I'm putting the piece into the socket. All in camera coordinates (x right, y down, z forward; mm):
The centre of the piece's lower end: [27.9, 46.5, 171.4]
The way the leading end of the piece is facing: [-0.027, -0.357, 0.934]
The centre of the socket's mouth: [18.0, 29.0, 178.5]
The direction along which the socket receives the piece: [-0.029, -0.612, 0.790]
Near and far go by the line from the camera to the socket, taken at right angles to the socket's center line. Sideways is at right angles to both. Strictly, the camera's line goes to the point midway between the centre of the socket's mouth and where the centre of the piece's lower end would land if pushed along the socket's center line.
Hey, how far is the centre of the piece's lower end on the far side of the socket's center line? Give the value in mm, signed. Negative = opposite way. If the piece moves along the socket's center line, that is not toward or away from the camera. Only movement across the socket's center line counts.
11
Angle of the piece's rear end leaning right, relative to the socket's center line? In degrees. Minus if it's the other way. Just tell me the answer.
3
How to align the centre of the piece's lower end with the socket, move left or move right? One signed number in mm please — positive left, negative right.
7
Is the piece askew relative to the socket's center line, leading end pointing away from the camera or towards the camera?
Away
